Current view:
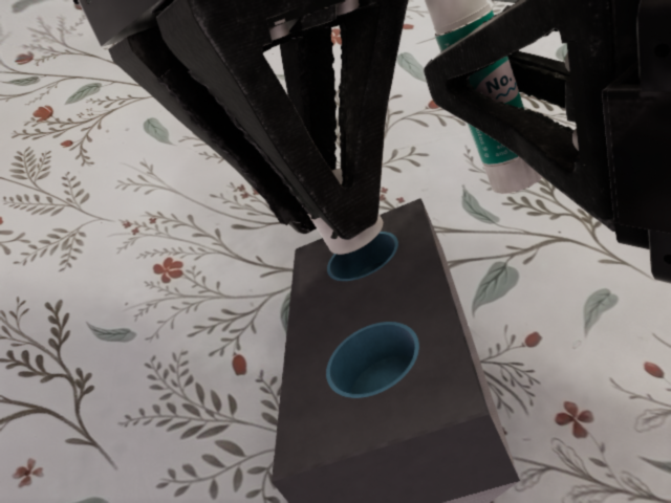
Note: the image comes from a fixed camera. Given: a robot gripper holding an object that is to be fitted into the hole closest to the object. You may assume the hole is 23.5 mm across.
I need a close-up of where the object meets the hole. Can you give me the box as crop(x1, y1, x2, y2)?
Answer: crop(320, 190, 430, 300)
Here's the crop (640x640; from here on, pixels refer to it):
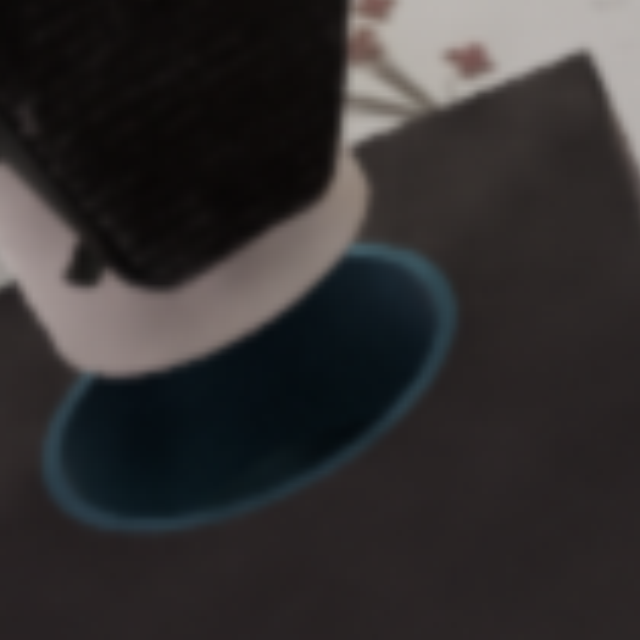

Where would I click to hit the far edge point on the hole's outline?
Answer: (201, 294)

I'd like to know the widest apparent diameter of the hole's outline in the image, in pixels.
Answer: 411

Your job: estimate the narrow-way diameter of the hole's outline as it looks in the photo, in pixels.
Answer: 205

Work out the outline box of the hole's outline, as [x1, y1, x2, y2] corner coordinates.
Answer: [59, 255, 436, 518]

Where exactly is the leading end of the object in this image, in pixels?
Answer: (211, 264)

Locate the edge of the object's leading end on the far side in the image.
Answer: (178, 200)

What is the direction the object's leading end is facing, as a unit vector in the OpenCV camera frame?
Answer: [0.47, 0.77, 0.44]

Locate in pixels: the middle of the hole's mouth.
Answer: (245, 382)

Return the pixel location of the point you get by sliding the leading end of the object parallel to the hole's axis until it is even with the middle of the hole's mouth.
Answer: (261, 361)

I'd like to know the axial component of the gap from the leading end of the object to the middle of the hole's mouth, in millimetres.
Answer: 7.1

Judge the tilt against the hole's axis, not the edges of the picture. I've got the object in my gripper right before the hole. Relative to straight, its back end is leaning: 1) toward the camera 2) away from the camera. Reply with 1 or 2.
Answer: 2

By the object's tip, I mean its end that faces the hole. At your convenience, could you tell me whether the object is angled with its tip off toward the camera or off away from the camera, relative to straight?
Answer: Toward

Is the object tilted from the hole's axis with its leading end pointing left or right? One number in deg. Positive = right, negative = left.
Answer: 3

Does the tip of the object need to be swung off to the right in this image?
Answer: No.

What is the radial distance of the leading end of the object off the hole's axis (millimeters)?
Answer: 1.8
